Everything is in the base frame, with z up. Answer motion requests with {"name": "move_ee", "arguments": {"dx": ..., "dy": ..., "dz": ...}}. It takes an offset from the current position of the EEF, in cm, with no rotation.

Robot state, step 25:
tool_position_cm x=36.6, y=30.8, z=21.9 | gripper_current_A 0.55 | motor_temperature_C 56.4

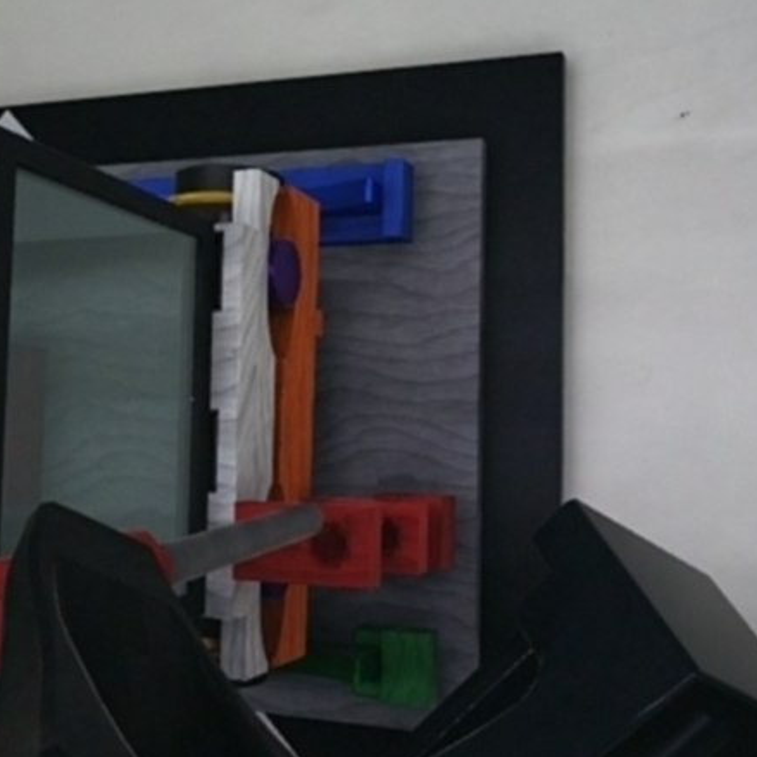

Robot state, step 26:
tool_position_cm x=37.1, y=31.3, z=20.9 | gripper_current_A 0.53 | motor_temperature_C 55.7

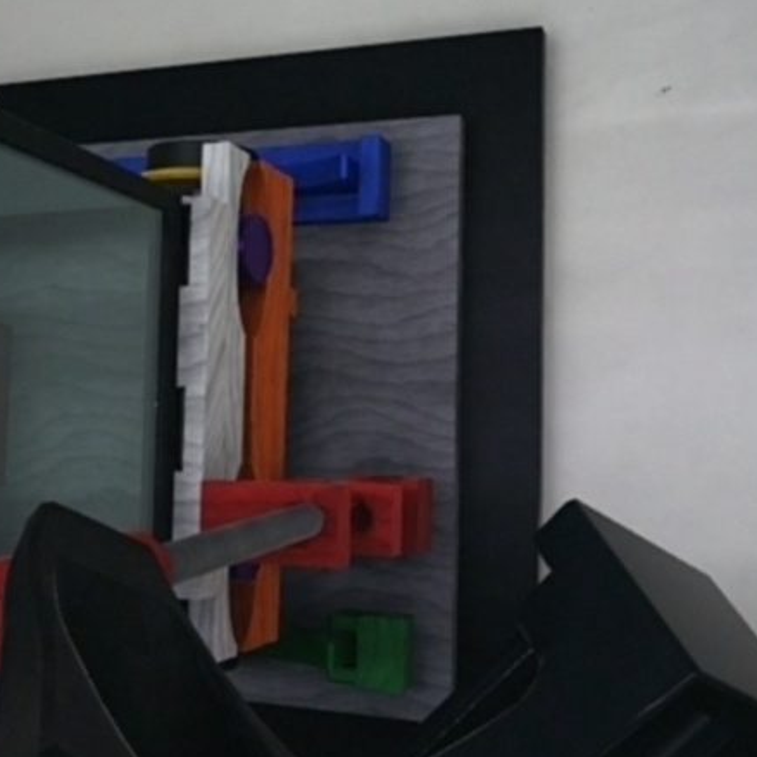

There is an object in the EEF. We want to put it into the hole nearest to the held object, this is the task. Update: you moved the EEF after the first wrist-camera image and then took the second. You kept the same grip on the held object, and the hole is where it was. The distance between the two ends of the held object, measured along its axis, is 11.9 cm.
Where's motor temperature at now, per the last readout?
55.7 C

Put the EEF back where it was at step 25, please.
{"name": "move_ee", "arguments": {"dx": -0.5, "dy": -0.5, "dz": 1.0}}
